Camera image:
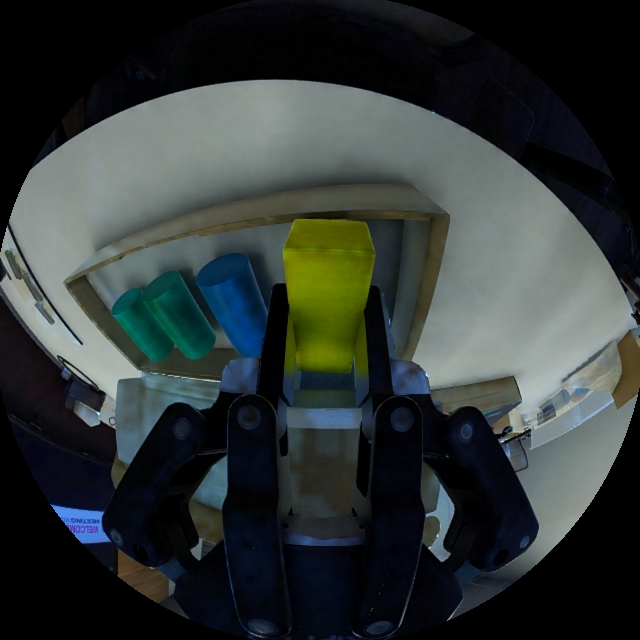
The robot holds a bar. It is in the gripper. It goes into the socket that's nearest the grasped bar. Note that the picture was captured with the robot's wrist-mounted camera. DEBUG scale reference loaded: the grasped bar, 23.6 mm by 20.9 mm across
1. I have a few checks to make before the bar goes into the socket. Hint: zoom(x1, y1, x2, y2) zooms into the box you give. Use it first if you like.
zoom(240, 170, 500, 430)
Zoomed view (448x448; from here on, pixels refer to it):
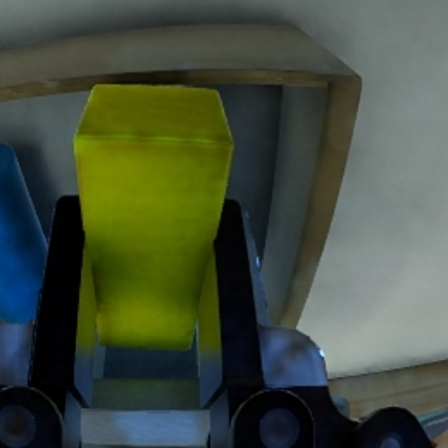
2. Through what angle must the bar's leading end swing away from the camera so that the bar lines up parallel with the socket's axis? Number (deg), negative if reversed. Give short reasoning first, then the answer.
If it were straight, the bar would be seen about 35° from end-on
It's seen about 34° from end-on
Its rear end leans 35 - 34 = 1° nearer to the camera, so its leading end points further from the camera
Final answer: -1
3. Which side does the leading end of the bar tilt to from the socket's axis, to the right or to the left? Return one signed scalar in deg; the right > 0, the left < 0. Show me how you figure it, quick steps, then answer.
Leading end at [146, 316]
50 mm back along its center line: [153, 158]
If it were straight, that would be at [121, 157]
The difference has a component of 30.7 px to the right
At about 5.59 px/mm, that's 30.7 / 5.59 = 5.5 mm
Its rear end leans asin(5.5 / 50) = 6° that way, so its leading end points to the left
Final answer: -6
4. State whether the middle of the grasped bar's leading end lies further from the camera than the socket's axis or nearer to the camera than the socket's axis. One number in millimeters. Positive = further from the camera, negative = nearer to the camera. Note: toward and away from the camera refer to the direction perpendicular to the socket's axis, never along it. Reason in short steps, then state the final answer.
Leading end at [146, 316], socket at [146, 335]
Gap along the axis ≈ 1.5 mm
Pushed straight in, it lands at [146, 319]
Its miss has a component of 15.7 px further from the camera
Scale that way ≈ 3.08 px/mm
Offset = 15.7 / 3.08 = 5.1 mm
Final answer: 5.1
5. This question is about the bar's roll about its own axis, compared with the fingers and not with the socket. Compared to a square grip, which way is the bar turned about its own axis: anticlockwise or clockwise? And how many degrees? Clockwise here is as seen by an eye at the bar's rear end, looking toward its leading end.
2 degrees clockwise
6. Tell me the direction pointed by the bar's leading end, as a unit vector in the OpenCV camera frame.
[-0.01, 0.67, 0.74]
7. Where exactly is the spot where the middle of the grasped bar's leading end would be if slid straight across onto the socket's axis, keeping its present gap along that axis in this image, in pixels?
[145, 333]
